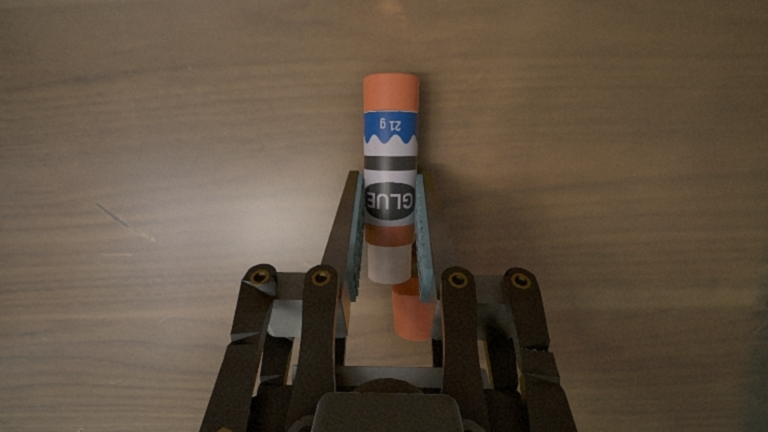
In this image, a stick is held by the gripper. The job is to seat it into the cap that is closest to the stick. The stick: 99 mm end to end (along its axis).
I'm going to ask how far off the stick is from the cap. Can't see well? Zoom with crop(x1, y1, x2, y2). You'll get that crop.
crop(270, 90, 520, 340)
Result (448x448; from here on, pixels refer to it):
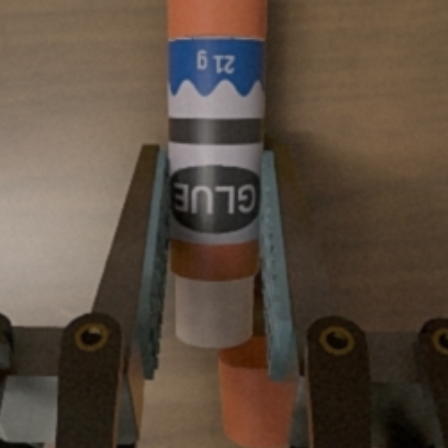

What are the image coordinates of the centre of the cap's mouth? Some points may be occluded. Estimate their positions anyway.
[261, 352]

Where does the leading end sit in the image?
[213, 332]

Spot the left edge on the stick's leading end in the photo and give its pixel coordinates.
[175, 331]

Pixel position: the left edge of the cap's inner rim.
[222, 353]

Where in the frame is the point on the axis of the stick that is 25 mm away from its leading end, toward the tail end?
[214, 251]

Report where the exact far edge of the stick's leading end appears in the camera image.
[214, 317]

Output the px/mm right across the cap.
3.3

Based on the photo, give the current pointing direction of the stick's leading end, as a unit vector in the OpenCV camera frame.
[-0.01, 0.97, 0.22]

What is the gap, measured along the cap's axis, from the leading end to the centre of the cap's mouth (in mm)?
7.2

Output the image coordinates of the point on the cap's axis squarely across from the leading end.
[260, 329]

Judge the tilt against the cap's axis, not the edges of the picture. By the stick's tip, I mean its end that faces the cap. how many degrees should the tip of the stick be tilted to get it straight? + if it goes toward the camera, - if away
+2.5°

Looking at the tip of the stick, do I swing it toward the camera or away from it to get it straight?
Toward

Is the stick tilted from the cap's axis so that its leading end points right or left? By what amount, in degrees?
4.1° left

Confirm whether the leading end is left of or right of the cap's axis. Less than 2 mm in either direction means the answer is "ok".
left

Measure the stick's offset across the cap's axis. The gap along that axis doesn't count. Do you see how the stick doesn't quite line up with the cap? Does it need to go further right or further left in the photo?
It needs to go further right.
